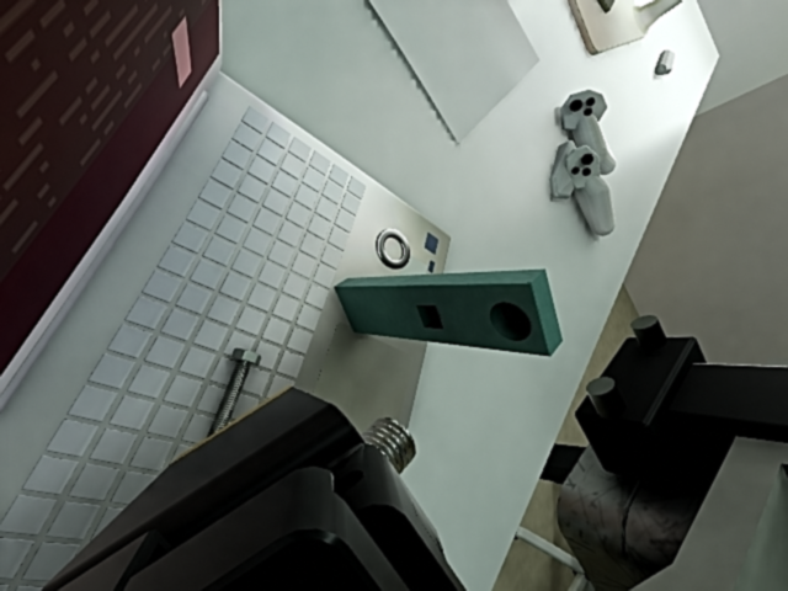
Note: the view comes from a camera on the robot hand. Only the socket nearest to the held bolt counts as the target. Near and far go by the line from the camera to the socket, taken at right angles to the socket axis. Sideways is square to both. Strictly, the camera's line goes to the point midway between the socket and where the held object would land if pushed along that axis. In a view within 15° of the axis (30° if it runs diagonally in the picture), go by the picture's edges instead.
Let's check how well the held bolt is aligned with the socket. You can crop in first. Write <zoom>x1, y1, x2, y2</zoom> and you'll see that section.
<zoom>370, 240, 600, 470</zoom>
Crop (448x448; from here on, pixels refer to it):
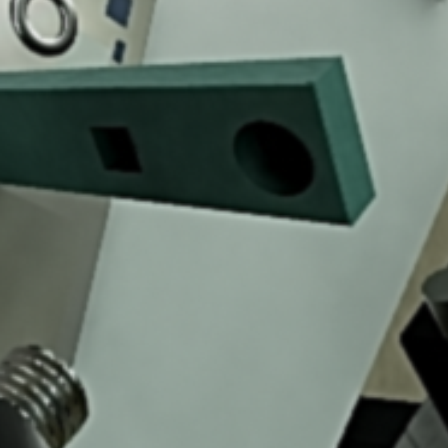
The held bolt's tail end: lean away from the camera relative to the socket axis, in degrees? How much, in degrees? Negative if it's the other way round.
-6
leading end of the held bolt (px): (52, 382)
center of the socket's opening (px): (272, 159)
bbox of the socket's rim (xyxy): [233, 121, 313, 196]
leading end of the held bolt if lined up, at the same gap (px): (54, 384)
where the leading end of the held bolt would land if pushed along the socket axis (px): (270, 157)
